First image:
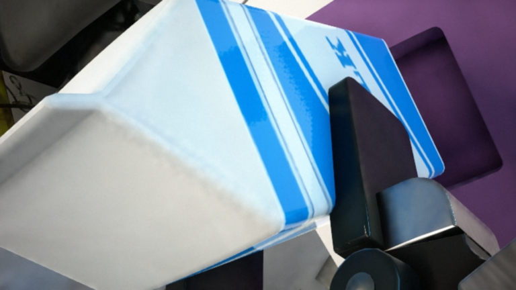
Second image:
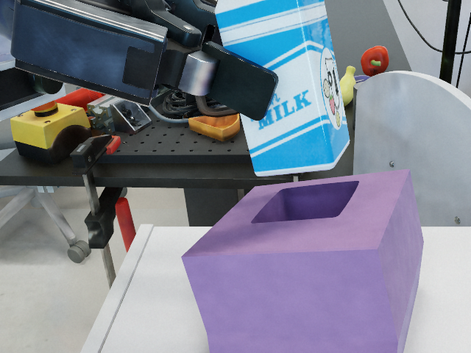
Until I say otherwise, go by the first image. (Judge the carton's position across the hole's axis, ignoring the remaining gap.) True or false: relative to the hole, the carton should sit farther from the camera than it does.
False
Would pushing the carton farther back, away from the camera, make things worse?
Yes
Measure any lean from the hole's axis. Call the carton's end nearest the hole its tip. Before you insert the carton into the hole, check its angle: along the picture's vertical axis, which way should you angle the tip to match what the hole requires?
Up
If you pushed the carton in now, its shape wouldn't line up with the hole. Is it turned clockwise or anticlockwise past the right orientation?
It's turned anticlockwise past it.
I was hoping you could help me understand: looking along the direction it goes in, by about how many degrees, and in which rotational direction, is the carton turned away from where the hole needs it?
2.4° counterclockwise
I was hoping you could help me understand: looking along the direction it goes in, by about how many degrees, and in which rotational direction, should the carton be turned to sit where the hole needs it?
2.4° clockwise
